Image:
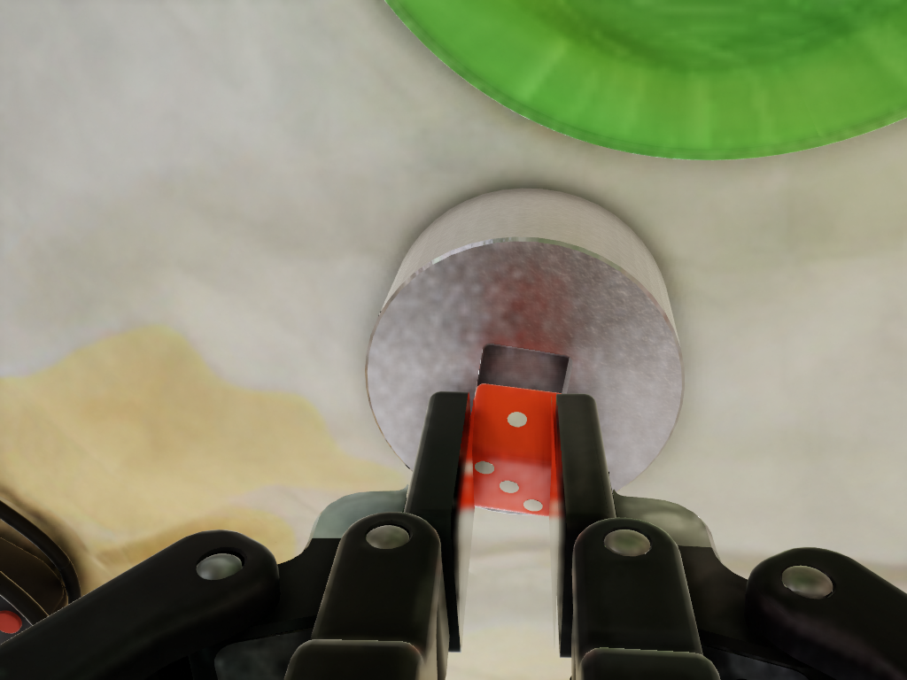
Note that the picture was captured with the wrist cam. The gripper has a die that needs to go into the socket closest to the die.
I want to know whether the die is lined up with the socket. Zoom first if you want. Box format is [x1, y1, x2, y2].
[410, 300, 640, 530]
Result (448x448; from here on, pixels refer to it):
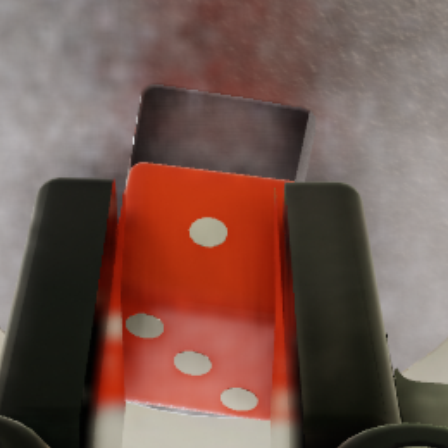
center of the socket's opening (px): (216, 172)
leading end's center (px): (215, 223)
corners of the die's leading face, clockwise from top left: (131, 153), (308, 176), (294, 289), (128, 267)
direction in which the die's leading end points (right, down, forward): [0.17, -0.69, 0.71]
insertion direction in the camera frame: [0.11, -0.45, 0.89]
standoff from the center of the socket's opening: 0.9 cm
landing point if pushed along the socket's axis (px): (219, 173)
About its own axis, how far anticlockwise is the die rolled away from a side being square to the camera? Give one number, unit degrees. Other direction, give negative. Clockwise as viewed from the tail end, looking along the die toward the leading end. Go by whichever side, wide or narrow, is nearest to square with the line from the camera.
3
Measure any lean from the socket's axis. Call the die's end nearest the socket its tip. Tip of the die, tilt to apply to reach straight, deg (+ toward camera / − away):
-17°
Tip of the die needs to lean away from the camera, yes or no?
Yes
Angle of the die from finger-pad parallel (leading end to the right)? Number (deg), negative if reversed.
6
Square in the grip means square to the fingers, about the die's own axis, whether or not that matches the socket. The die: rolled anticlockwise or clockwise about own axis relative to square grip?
clockwise
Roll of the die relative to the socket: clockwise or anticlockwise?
anticlockwise
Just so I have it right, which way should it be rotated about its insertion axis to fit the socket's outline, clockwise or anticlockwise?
Clockwise
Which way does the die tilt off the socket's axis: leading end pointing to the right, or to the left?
right
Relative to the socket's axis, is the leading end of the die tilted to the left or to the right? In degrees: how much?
3° right
